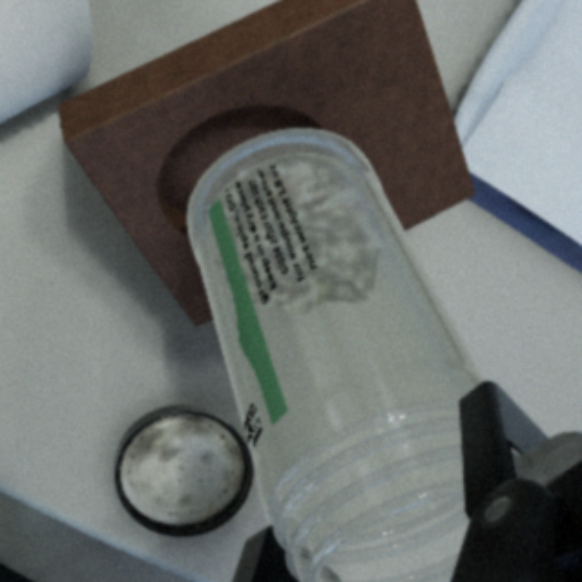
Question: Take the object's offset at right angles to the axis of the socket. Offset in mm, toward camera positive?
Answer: 7.8 mm
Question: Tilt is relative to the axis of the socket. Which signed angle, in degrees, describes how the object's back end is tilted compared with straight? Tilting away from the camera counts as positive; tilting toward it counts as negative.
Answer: -2.1°
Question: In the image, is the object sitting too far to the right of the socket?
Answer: Yes
